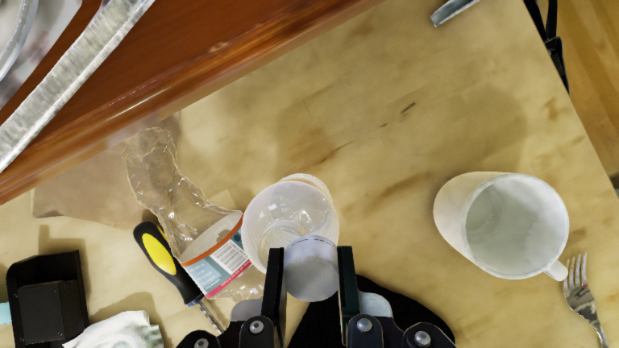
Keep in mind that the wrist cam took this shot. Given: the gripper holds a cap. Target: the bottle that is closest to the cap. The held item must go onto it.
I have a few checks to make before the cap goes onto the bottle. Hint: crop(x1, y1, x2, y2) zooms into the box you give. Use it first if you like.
crop(240, 178, 410, 348)
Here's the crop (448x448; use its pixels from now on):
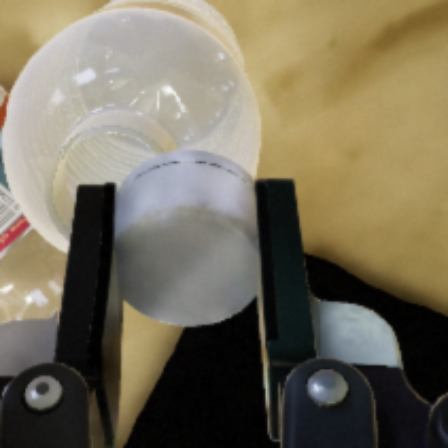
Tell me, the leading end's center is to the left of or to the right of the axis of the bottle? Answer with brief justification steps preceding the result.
Leading end at (189, 210), bottle at (110, 191)
Gap along the axis ≈ 14.6 mm
Pushed straight on, it lands at (190, 189)
Its miss has a component of 79.9 px right
Scale that way ≈ 5.18 px/mm
Offset = 79.9 / 5.18 = 15.4 mm
So: right
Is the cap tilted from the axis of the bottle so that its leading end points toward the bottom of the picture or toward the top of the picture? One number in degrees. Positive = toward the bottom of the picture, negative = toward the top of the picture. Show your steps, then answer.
Leading end at (189, 210)
10 mm back along its center line: (188, 247)
If it were straight, that would be at (188, 226)
The difference has a component of 22.4 px toward the bottom of the picture
At about 5.9 px/mm, that's 22.4 / 5.9 = 3.8 mm
Its rear end leans asin(3.8 / 10) = 22° that way, so its leading end points toward the top of the picture
So: -22
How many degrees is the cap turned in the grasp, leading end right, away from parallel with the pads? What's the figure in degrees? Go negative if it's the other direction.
+1
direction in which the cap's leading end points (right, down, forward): [0.03, -0.42, 0.91]
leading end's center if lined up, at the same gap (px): (102, 212)
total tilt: 22°
